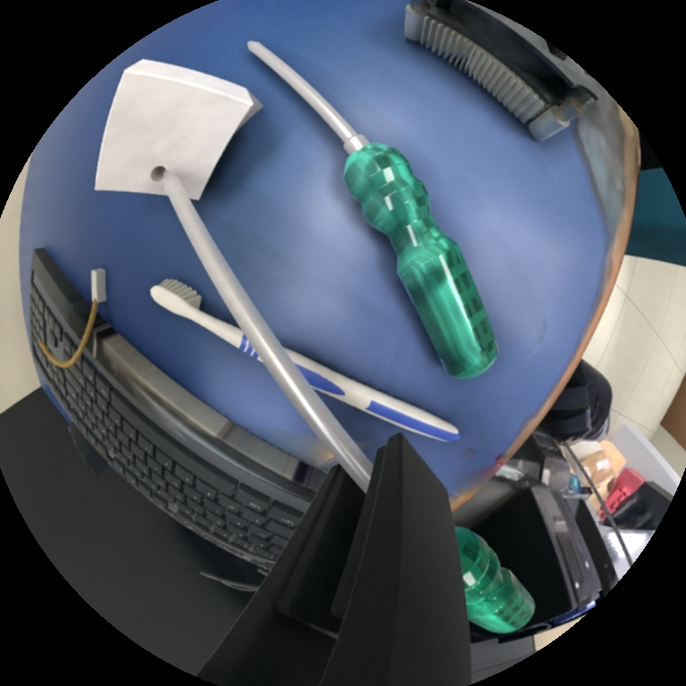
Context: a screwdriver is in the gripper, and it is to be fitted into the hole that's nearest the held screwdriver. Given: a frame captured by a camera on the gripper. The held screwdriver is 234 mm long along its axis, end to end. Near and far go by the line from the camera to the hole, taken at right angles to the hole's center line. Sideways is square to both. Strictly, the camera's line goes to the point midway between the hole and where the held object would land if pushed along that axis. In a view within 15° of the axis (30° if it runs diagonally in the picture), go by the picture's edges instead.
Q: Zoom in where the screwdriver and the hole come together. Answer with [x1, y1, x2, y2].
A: [110, 130, 210, 230]
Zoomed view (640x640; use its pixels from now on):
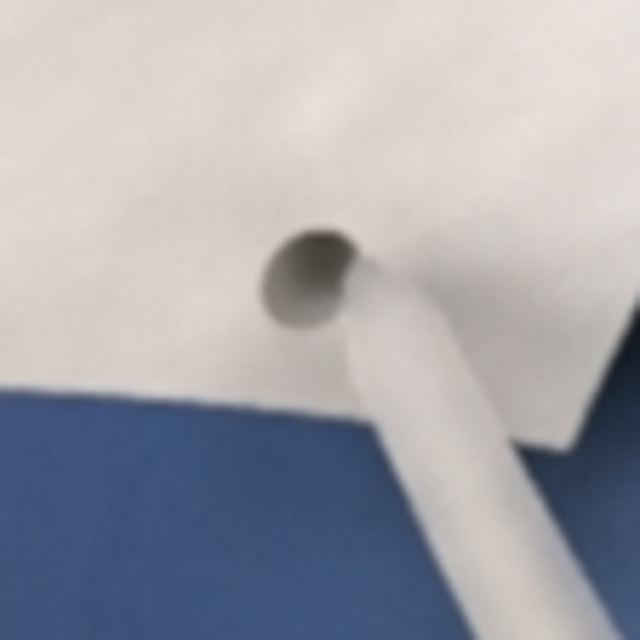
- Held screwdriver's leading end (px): [359, 270]
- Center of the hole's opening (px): [311, 280]
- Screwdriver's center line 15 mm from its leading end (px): [420, 386]
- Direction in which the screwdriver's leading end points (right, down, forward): [-0.61, -0.79, 0.06]
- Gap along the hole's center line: 1.5 mm
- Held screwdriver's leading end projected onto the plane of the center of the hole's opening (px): [361, 257]
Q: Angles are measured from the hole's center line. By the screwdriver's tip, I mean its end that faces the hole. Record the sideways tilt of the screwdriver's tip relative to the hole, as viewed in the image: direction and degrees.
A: Left, 18°
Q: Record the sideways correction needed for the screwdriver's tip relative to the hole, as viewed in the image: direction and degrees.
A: Right, 18°
